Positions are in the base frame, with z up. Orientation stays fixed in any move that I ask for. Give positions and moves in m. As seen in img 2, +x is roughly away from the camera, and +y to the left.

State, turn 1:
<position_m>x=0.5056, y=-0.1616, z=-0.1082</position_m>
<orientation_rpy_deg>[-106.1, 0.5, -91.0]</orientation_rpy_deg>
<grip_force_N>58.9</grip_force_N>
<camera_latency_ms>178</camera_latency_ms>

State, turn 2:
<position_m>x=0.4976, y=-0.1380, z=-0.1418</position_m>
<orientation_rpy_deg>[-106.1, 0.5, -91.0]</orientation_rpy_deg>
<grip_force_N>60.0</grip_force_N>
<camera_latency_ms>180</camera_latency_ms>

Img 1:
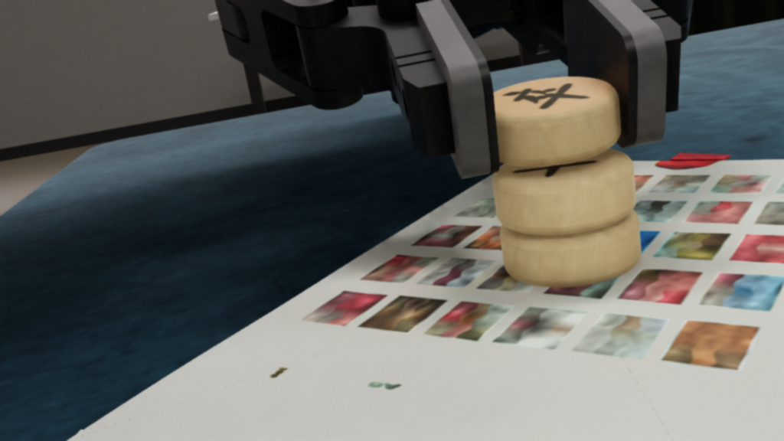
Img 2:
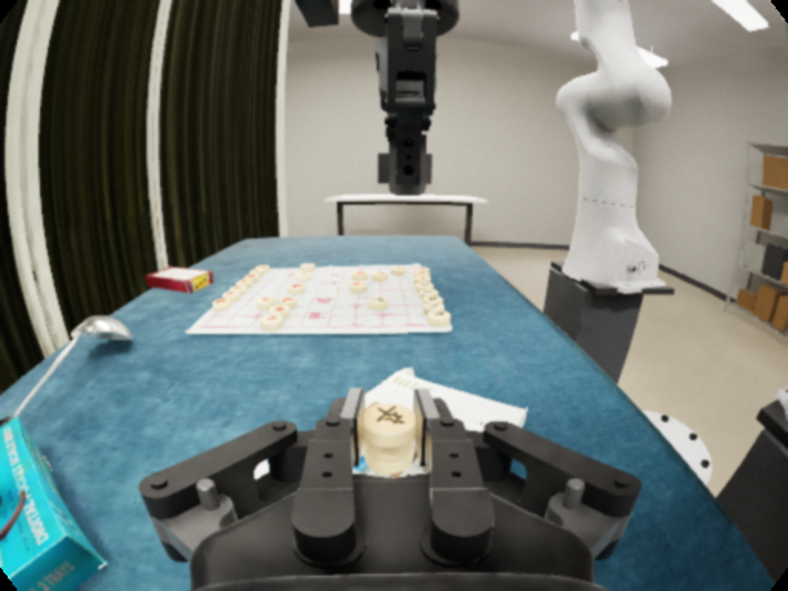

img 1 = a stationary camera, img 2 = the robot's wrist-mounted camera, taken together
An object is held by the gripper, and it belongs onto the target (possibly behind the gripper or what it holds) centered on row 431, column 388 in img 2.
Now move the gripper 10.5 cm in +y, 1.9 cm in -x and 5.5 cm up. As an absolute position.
x=0.4786, y=-0.0330, z=-0.0868

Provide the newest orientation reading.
[-106.1, 0.5, -91.0]
